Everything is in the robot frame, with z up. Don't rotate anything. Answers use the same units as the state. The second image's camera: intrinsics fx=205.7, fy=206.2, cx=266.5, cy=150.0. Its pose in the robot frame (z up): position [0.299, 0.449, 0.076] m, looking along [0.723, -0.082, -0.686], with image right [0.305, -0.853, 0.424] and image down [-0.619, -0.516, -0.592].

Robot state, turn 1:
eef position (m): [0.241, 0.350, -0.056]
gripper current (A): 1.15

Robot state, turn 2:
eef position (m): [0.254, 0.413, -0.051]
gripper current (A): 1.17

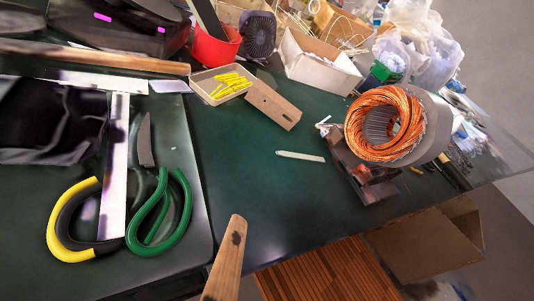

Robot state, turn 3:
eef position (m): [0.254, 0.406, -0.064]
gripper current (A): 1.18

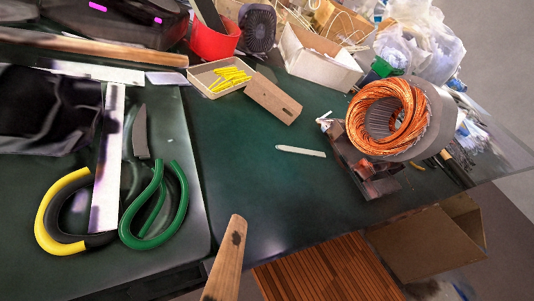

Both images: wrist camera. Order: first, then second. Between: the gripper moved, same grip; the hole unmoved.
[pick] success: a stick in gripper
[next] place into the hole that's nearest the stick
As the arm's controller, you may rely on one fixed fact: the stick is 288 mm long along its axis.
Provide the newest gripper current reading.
1.18 A
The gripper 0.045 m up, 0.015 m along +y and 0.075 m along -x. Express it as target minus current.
[-0.075, 0.015, 0.045]
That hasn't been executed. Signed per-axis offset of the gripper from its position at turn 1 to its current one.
[0.013, 0.056, -0.008]
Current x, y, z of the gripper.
[0.254, 0.406, -0.064]
